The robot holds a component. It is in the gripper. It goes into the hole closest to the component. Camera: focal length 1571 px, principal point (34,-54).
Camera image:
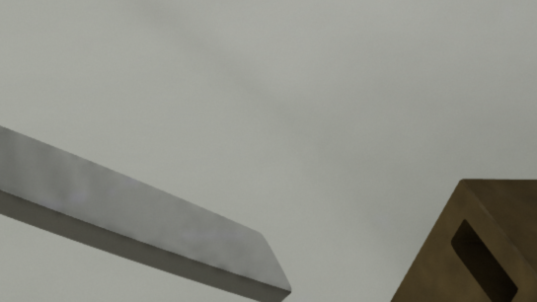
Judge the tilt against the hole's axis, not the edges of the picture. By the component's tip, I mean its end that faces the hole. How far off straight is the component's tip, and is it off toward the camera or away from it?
17°, away from the camera

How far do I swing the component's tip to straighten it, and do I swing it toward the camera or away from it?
17°, toward the camera

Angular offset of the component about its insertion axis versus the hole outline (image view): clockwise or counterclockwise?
clockwise

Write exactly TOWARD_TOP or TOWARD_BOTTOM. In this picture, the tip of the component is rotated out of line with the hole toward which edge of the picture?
TOWARD_BOTTOM

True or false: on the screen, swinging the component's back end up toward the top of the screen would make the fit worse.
True
